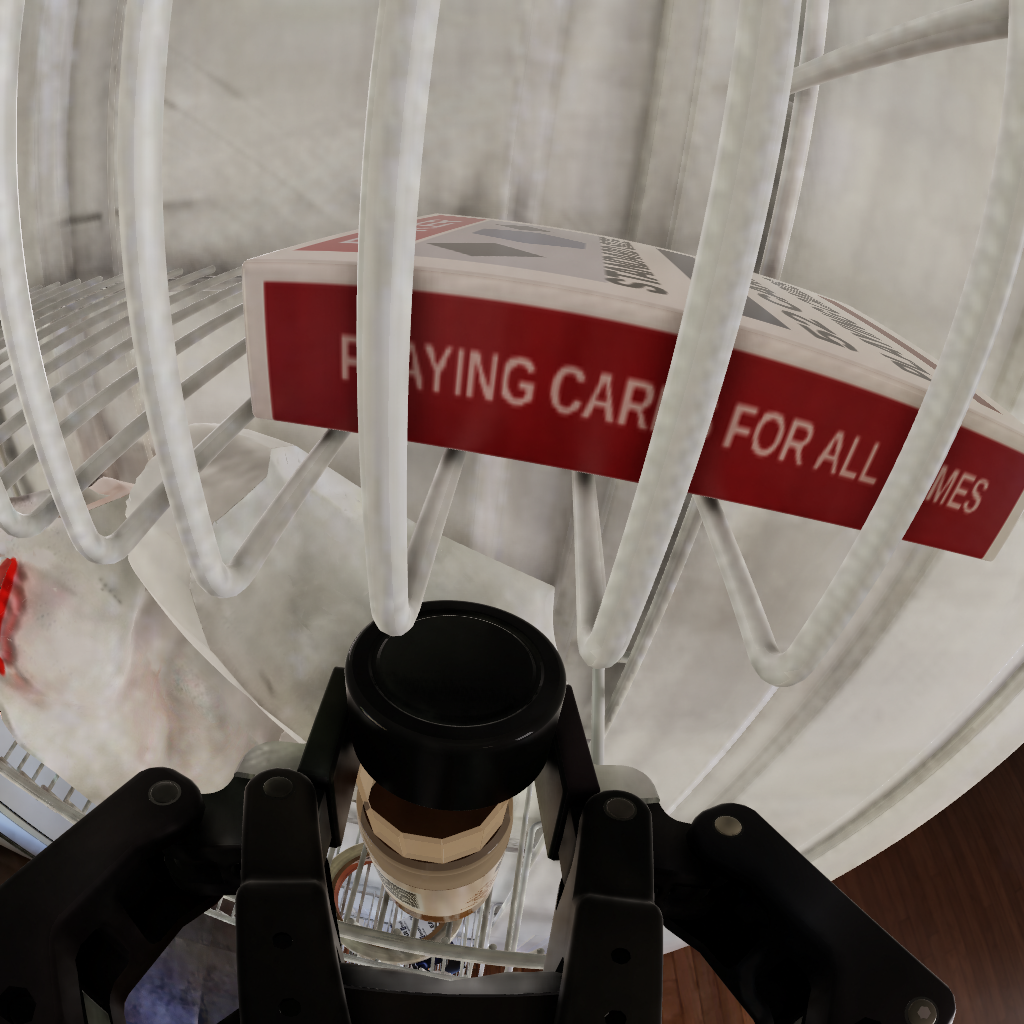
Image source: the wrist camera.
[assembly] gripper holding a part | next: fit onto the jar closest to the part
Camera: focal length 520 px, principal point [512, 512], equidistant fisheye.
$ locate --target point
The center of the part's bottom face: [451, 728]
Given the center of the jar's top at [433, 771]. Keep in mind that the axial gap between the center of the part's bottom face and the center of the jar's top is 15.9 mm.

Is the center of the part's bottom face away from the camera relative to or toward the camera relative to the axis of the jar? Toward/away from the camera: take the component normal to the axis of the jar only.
Away
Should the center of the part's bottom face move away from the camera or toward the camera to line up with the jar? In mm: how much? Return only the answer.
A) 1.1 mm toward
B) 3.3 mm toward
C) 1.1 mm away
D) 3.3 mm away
B
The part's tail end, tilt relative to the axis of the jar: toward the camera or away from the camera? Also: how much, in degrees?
10° away
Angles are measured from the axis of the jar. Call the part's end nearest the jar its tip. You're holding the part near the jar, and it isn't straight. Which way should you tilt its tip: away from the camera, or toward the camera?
away
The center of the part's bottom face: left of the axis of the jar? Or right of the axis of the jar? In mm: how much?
3.8 mm right
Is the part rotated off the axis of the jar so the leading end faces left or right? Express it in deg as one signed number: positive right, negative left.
-1
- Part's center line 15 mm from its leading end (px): [455, 680]
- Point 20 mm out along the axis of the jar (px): [433, 730]
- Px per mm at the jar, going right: 4.2
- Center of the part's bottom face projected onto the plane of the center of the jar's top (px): [449, 760]
